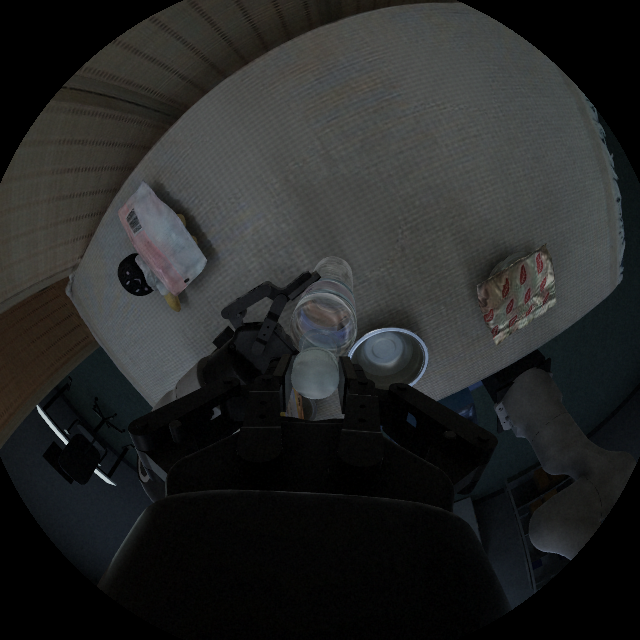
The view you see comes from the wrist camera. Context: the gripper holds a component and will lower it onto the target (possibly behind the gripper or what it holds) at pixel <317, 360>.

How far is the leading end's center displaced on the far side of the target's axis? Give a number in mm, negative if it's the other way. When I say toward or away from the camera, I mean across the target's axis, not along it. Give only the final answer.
2.1
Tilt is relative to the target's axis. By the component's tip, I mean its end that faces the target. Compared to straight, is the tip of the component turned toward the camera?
No
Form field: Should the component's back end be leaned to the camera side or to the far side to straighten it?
The back end should be leaned 10.1° to the far side.
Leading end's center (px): [315, 367]
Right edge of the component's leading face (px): [338, 371]
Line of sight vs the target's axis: 37.1 degrees
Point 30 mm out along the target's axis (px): [311, 391]
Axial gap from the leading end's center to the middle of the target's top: 5.2 mm
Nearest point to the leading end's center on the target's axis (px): [316, 365]
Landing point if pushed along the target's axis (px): [316, 363]
